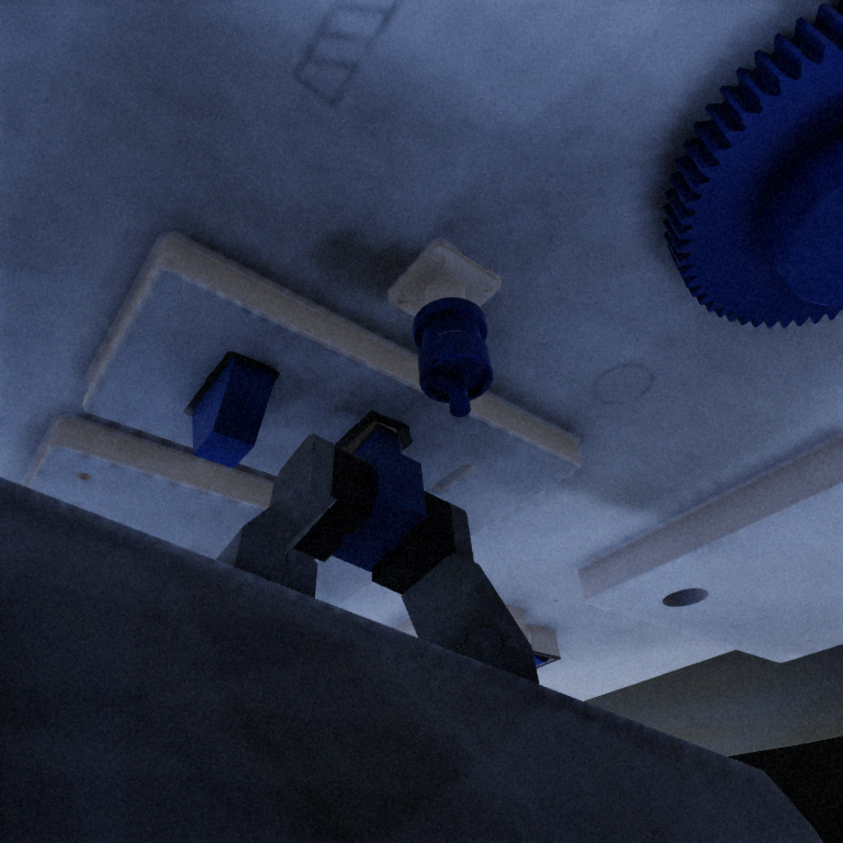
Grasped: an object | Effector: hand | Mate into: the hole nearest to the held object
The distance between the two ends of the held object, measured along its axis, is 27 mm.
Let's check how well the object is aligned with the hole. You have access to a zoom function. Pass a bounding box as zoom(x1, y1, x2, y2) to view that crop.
zoom(260, 370, 520, 630)
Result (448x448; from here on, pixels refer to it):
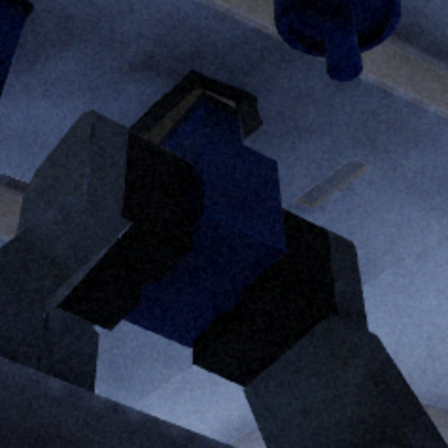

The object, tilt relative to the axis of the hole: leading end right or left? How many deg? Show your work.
Leading end at (193, 141)
20 mm back along its center line: (195, 243)
If it were straight, that would be at (195, 265)
The difference has a component of 0.2 px left
At about 7.78 px/mm, that's 0.2 / 7.78 = 0.0 mm
Its rear end leans asin(0.0 / 20) = 0° that way
=> 0°

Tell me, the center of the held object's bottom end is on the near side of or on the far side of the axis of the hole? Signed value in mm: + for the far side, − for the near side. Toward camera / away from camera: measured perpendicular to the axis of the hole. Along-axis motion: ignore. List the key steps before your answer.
Leading end at (193, 141), hole at (190, 131)
Gap along the axis ≈ 4.4 mm
Pushed straight in, it lands at (193, 116)
Its miss has a component of 14.5 px to the near side
Scale that way ≈ 4.14 px/mm
Offset = 14.5 / 4.14 = 3.5 mm
=> -3.5

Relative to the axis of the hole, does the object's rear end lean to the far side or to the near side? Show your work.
Leading end at (193, 141)
20 mm back along its center line: (195, 243)
If it were straight, that would be at (195, 265)
The difference has a component of 17.9 px to the near side
At about 3.95 px/mm, that's 17.9 / 3.95 = 4.5 mm
Its rear end leans asin(4.5 / 20) = 13° that way, so its leading end points to the far side
=> Near side
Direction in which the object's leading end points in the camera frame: [-0.07, -0.61, 0.79]
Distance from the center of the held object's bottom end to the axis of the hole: 3.5 mm
